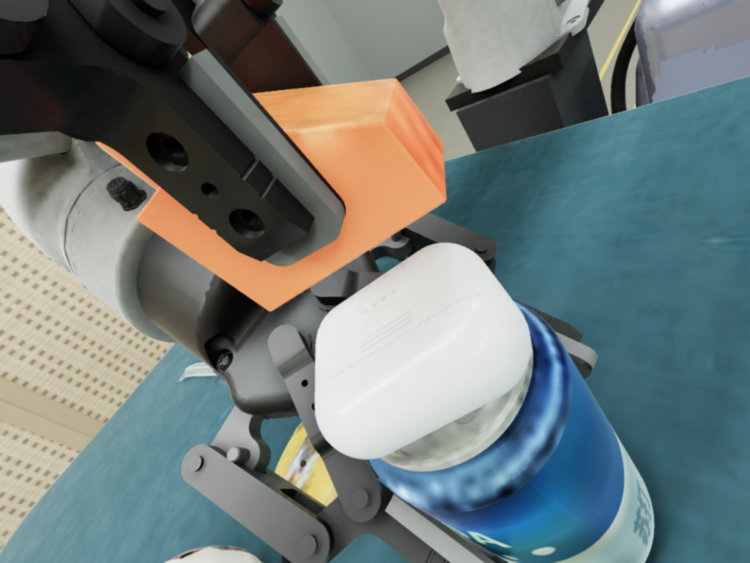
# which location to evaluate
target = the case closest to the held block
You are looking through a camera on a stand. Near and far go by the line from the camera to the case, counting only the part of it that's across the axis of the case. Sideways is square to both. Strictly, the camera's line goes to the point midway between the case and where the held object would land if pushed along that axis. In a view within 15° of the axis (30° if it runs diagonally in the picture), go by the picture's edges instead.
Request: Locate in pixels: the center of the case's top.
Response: (382, 317)
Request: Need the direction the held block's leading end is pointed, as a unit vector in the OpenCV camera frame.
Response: [0.66, 0.59, 0.47]
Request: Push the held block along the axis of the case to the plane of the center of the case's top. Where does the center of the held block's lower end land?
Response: (374, 258)
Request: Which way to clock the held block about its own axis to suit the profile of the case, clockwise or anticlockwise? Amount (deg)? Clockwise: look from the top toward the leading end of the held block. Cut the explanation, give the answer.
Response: anticlockwise, 17°
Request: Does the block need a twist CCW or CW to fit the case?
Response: It needs a 17° twist CCW.
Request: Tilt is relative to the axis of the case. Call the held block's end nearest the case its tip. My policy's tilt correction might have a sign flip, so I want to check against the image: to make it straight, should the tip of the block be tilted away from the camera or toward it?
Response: The tip should be tilted away from the camera.
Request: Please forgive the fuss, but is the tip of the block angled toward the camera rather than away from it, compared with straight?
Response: Yes
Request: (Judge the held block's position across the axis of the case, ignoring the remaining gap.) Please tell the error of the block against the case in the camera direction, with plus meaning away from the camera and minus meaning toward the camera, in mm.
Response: +24.0 mm
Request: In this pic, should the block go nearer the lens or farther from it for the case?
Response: Nearer
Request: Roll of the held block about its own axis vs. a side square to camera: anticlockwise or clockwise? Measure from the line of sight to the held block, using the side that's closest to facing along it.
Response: clockwise
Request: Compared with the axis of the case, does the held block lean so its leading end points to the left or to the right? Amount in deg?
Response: right, 5°
